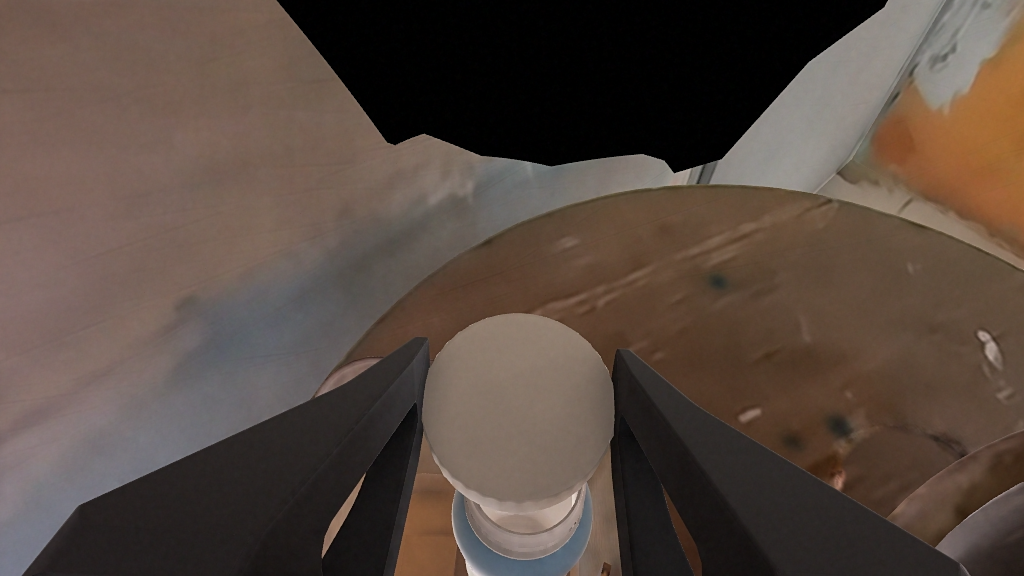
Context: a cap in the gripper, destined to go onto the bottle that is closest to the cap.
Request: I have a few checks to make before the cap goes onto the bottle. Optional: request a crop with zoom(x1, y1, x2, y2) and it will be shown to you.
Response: zoom(300, 236, 640, 576)
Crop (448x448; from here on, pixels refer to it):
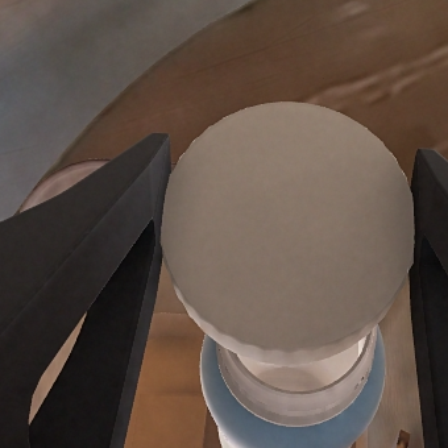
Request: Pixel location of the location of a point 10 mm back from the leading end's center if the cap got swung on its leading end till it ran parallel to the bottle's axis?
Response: (288, 216)
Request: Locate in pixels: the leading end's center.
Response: (286, 240)
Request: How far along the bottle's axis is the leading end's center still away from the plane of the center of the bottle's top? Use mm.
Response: 48.2 mm
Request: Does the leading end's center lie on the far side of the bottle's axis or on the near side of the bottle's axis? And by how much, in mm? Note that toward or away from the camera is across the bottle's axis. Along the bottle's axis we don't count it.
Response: Near side, 2.2 mm
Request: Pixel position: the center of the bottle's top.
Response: (298, 316)
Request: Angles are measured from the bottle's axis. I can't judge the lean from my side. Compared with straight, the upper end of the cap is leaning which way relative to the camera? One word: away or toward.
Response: toward
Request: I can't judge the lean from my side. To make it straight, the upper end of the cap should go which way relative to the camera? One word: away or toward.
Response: away
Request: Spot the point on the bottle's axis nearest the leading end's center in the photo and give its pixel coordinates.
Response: (307, 230)
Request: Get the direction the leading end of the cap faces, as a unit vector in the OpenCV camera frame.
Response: [-0.01, 0.48, 0.88]
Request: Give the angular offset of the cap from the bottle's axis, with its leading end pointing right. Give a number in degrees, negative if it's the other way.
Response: 0
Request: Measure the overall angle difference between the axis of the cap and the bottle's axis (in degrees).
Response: 6°
